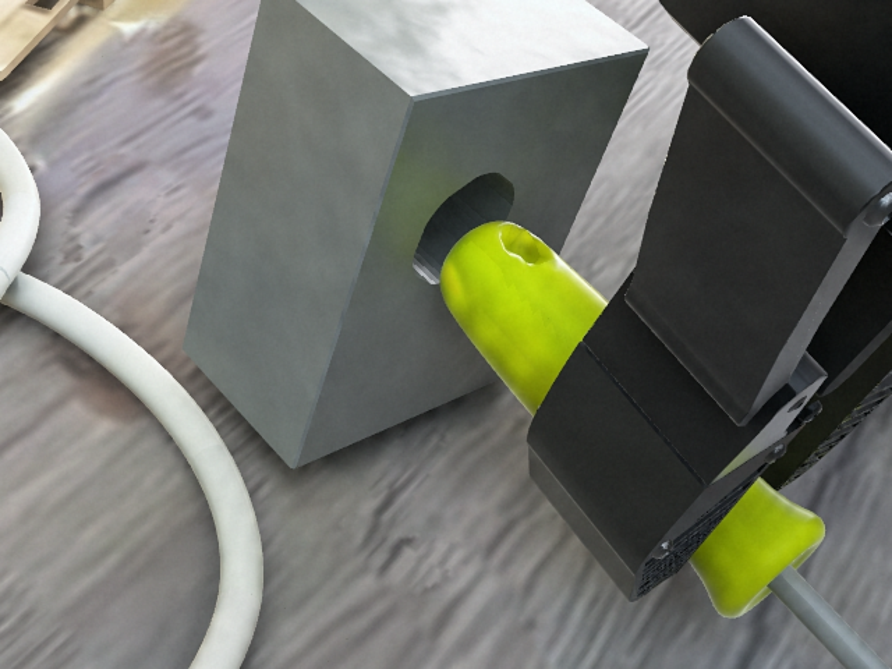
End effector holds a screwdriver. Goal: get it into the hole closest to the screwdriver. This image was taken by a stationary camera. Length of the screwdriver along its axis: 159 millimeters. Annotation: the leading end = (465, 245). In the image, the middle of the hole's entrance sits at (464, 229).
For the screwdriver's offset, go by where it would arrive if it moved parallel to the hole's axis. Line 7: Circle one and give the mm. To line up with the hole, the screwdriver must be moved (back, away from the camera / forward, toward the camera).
Forward, toward the camera, 4 mm
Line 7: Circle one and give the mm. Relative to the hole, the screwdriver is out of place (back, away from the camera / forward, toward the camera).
Back, away from the camera, 4 mm
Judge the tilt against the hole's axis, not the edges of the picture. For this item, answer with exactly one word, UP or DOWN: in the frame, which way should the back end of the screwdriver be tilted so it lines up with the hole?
UP
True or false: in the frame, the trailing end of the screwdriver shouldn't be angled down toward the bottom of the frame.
True
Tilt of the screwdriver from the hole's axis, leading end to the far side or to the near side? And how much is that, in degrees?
Near side, 4°
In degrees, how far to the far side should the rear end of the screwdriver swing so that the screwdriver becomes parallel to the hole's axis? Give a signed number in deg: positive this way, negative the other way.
-4
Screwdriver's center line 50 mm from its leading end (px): (632, 421)
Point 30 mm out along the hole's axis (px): (569, 321)
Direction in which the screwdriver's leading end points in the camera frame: [-0.62, -0.69, 0.38]
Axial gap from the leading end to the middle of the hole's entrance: 1 mm
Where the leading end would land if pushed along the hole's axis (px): (463, 243)
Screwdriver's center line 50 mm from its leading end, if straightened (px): (644, 403)
